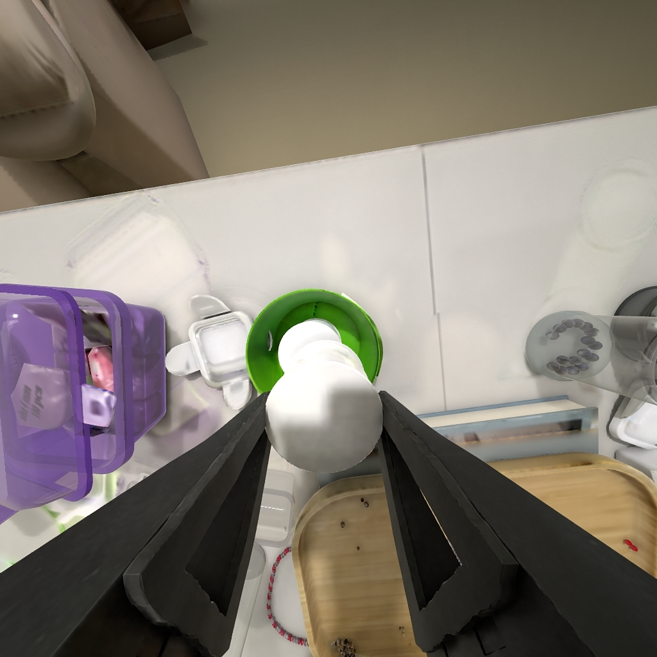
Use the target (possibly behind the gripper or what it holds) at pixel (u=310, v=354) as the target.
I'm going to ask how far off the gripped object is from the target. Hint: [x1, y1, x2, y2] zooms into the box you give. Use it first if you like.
[230, 270, 410, 450]
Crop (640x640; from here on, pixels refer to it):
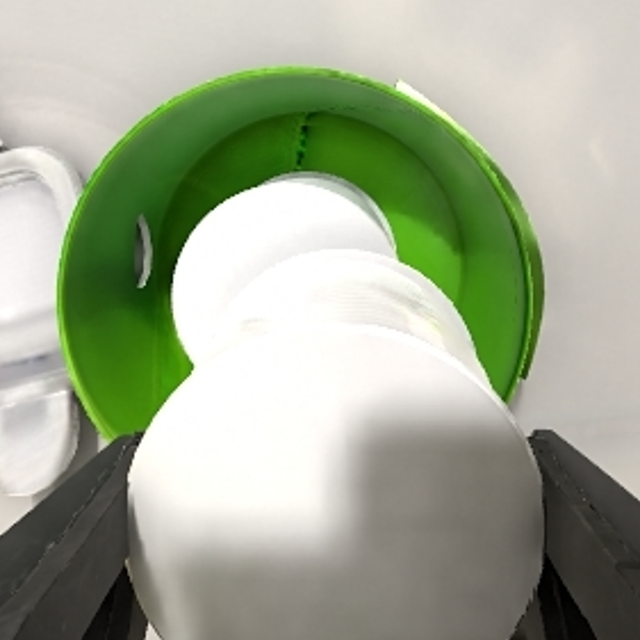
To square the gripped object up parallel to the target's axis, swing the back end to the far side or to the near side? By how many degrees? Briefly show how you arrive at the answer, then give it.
Leading end at (341, 383)
30 mm back along its center line: (337, 466)
If it were straight, that would be at (334, 461)
The difference has a component of 4.3 px to the far side
At about 7.09 px/mm, that's 4.3 / 7.09 = 0.6 mm
Its back end leans asin(0.6 / 30) = 1° that way, so its leading end points to the near side
Answer: near side, 1°
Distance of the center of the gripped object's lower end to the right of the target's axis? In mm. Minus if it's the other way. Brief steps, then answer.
Leading end at (341, 383), target at (288, 301)
Gap along the axis ≈ 21.7 mm
Pushed straight on, it lands at (344, 346)
Its miss has a component of 65.8 px right
Scale that way ≈ 4.8 px/mm
Offset = 65.8 / 4.8 = 13.7 mm
Answer: 13.7
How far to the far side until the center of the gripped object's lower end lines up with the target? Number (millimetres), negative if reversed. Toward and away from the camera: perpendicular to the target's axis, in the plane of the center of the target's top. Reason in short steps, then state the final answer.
Leading end at (341, 383), target at (288, 301)
Gap along the axis ≈ 21.7 mm
Pushed straight on, it lands at (344, 346)
Its miss has a component of 30.0 px to the far side
Scale that way ≈ 4.71 px/mm
Offset = 30.0 / 4.71 = 6.4 mm
Answer: -6.4
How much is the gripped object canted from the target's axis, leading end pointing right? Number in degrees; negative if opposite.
-1
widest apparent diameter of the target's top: 236 px
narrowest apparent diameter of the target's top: 229 px
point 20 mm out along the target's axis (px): (276, 327)
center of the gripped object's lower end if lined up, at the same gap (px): (275, 330)
